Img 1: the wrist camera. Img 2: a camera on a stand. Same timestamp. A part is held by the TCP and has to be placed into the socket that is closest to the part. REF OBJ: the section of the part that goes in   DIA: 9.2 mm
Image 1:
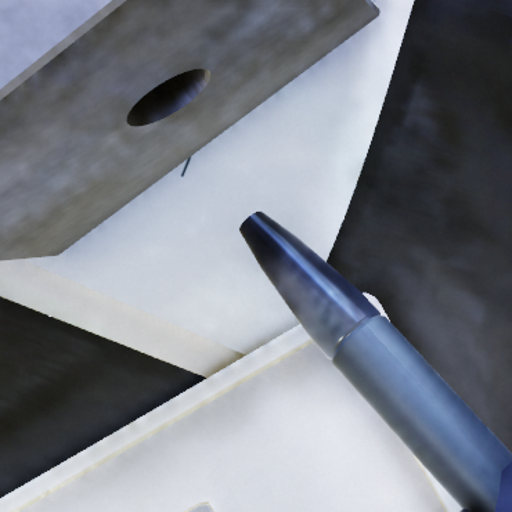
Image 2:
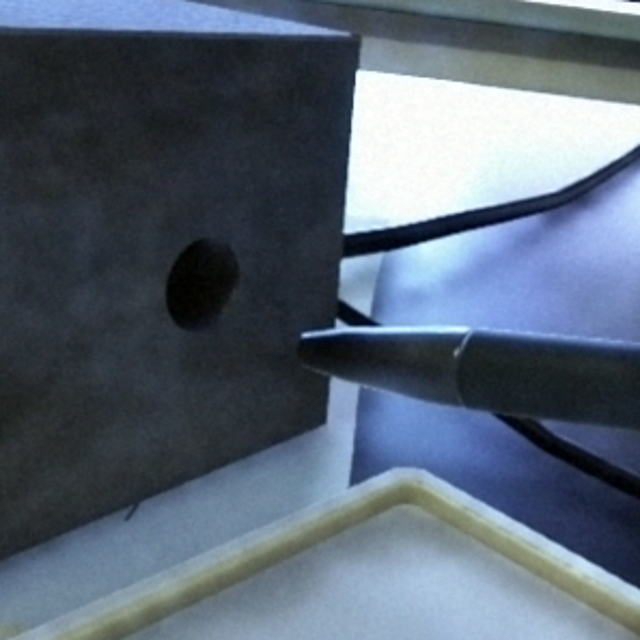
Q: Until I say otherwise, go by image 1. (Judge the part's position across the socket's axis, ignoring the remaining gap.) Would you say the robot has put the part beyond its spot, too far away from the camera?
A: Yes
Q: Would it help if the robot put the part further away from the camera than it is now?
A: No
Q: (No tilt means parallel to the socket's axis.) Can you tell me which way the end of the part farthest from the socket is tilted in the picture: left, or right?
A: Right
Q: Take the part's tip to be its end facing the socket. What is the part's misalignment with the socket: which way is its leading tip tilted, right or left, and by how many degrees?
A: Left, 8 degrees
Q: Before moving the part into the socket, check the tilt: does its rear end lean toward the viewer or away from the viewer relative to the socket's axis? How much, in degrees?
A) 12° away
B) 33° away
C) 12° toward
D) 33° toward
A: C
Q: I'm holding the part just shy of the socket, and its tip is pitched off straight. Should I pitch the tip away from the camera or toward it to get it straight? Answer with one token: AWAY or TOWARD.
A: TOWARD
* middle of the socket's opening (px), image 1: (169, 98)
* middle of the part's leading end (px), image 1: (251, 221)
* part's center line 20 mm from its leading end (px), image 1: (349, 329)
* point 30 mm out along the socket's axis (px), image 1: (298, 287)
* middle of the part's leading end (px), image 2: (306, 350)
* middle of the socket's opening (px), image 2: (203, 285)
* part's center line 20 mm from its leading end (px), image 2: (458, 367)
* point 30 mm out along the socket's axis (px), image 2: (384, 357)
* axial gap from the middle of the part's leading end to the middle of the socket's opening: 0.0190 m
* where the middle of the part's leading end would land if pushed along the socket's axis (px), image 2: (197, 304)
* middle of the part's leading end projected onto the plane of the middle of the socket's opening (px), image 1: (171, 104)
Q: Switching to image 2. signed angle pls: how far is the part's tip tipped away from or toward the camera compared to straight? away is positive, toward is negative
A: -5°
